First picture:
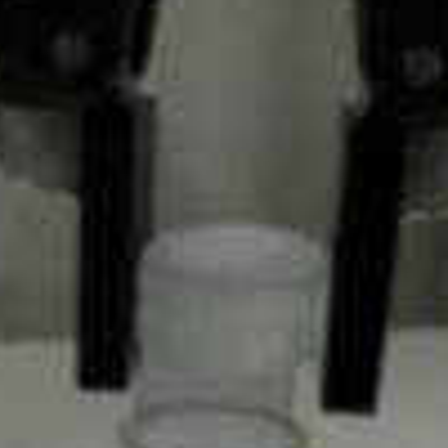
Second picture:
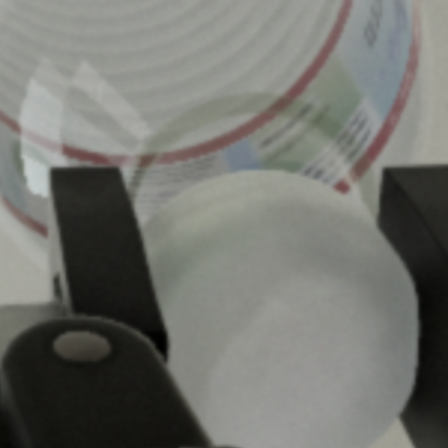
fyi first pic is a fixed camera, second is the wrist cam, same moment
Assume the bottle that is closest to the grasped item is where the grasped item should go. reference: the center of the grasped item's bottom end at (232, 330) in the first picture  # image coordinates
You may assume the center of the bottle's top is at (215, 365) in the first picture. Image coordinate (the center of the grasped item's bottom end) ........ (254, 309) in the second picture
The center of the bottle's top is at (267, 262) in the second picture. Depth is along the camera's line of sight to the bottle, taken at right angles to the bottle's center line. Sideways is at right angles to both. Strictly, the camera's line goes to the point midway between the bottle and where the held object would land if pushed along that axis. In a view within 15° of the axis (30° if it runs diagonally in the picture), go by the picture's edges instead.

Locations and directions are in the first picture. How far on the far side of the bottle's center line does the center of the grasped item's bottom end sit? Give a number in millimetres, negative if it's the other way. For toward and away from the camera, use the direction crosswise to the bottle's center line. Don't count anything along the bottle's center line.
2.6

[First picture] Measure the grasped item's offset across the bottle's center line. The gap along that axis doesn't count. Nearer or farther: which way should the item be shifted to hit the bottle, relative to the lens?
Nearer
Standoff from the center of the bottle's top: 4.5 mm
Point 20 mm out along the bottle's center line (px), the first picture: (220, 224)

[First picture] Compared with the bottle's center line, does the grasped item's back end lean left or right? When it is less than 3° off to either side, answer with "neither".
neither
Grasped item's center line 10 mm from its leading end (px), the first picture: (235, 265)

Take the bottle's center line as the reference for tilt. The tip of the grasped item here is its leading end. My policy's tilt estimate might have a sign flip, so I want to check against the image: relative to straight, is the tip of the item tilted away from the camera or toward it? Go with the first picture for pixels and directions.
The tip is tilted away from the camera.
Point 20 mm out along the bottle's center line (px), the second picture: (313, 367)
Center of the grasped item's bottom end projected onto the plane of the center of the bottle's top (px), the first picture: (231, 360)
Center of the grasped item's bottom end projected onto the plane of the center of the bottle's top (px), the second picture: (245, 287)

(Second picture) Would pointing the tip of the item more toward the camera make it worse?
No

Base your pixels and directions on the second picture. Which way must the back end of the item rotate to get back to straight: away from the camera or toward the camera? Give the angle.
Away from the camera, 10°
